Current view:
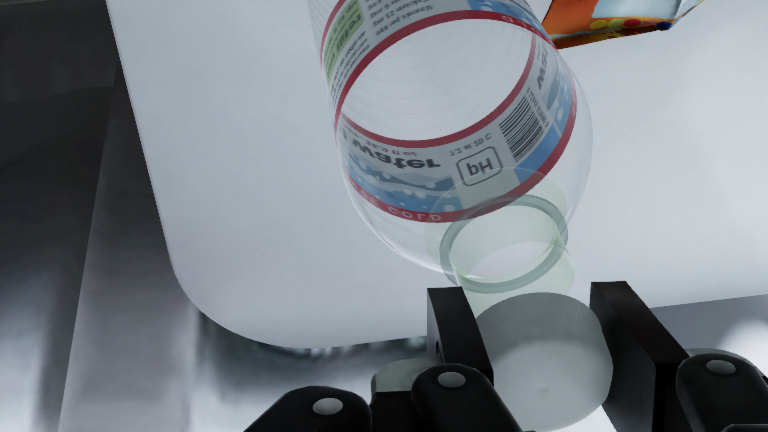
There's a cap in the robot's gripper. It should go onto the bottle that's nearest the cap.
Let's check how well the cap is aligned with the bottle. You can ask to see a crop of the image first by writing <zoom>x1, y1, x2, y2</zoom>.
<zoom>380, 90, 720, 430</zoom>
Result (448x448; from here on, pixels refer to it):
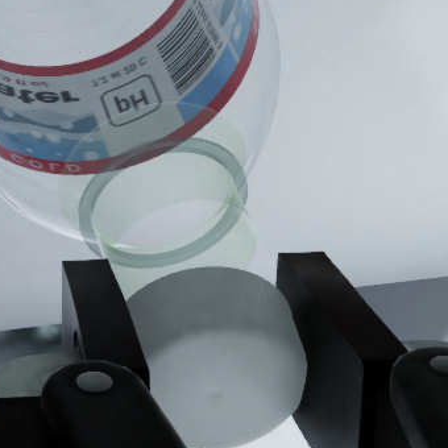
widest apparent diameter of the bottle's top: 175 px
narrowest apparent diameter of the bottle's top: 120 px
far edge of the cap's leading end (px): [220, 395]
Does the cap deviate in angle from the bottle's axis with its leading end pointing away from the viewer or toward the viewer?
away
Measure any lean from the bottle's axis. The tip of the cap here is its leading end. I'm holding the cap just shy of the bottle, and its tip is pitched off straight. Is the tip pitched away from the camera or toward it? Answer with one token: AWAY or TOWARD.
AWAY
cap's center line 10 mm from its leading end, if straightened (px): [219, 390]
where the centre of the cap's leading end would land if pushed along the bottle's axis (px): [156, 220]
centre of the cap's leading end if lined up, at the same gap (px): [208, 325]
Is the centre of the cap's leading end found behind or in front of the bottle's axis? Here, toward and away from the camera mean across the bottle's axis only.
behind
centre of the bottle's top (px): [164, 209]
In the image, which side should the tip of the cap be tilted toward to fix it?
Left
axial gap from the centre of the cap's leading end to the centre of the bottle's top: 25.1 mm
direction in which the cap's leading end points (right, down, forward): [-0.05, -0.59, 0.81]
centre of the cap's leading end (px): [199, 336]
